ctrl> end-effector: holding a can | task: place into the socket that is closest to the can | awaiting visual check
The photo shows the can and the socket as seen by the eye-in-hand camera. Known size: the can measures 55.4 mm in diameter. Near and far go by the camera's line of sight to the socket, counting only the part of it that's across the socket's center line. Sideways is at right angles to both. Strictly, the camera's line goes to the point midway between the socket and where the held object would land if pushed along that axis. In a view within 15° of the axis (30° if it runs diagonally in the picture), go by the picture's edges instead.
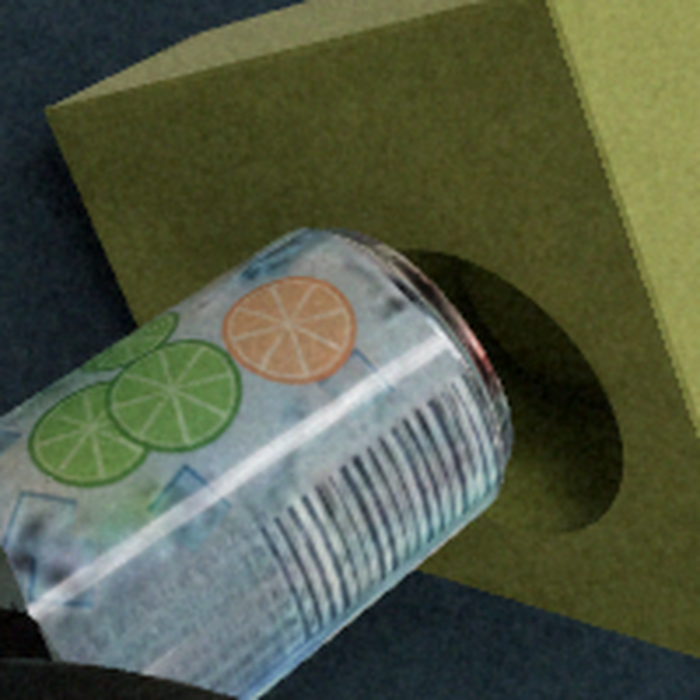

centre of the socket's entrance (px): (468, 393)
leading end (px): (401, 350)
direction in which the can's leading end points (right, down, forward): [0.81, -0.47, 0.35]
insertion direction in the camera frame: [0.74, -0.41, 0.53]
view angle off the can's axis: 64 degrees
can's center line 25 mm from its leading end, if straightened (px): (305, 429)
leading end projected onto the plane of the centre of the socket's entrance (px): (429, 327)
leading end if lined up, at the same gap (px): (441, 417)

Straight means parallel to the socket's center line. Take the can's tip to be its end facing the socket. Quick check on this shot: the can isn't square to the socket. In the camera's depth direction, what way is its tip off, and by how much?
Toward the camera, 11°

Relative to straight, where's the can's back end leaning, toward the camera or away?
It's leaning away from the camera.
